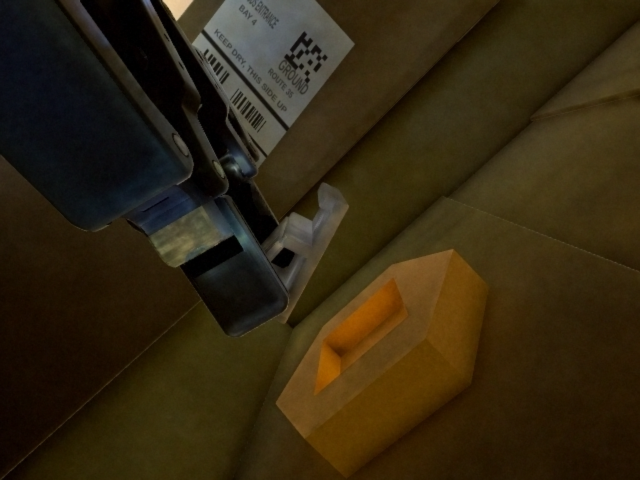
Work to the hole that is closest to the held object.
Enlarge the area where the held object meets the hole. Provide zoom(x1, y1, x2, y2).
zoom(250, 90, 640, 480)
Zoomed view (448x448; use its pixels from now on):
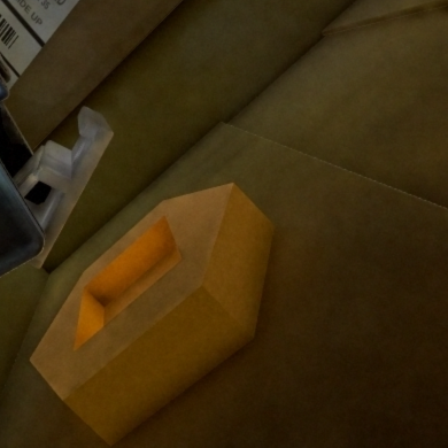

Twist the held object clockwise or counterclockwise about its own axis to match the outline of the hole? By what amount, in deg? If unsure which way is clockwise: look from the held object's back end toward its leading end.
Clockwise, 1°

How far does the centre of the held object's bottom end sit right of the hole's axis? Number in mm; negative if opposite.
9.7

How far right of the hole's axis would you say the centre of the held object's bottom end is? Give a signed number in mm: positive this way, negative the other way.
9.7

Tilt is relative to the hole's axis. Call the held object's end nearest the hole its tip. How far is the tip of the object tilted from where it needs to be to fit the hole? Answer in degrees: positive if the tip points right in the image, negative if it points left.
+18°

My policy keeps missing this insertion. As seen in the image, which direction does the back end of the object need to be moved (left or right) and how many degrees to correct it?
Right, 18 degrees

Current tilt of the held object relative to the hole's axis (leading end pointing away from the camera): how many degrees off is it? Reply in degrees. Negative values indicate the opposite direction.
2

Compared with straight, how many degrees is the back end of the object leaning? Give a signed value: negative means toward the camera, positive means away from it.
-2°

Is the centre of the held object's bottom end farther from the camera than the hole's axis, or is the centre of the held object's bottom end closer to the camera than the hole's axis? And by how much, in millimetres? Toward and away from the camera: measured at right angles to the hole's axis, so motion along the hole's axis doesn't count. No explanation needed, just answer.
Closer, 12.5 mm

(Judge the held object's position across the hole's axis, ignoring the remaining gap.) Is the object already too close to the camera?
Yes

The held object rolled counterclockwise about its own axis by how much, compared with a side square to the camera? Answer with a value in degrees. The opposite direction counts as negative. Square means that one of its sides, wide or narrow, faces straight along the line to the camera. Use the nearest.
-13
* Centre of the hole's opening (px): (124, 275)
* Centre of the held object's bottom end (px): (75, 183)
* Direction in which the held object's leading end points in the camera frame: [0.88, 0.45, 0.12]
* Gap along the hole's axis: 35.1 mm
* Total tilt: 18°
